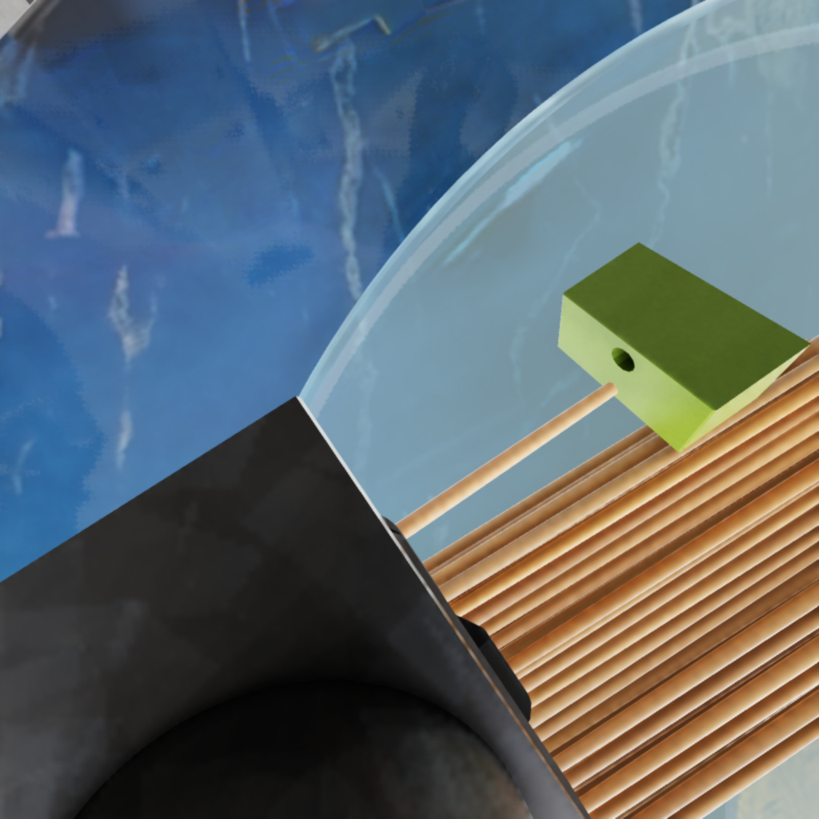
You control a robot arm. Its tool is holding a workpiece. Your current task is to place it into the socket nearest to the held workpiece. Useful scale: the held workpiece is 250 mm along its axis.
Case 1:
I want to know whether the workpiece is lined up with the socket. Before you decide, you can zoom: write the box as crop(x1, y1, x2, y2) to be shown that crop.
crop(550, 310, 710, 470)
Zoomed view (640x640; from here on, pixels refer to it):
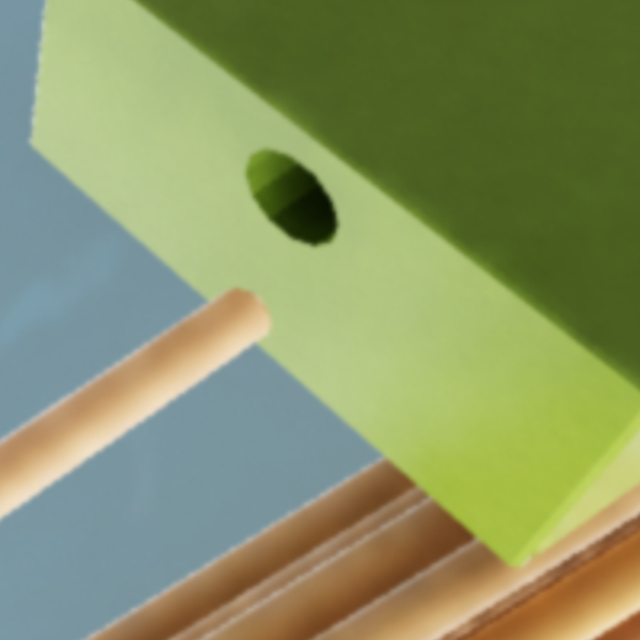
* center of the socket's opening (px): (290, 197)
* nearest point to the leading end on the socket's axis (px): (179, 274)
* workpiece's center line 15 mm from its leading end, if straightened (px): (123, 397)
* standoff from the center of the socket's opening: 13.6 mm
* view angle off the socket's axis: 60 deg
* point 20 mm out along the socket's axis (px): (125, 310)

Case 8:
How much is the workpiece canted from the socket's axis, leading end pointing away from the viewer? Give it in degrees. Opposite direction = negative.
0
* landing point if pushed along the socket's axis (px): (372, 225)

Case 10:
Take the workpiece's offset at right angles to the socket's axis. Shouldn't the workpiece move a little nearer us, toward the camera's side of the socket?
No
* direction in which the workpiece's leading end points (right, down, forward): [0.83, -0.55, 0.05]
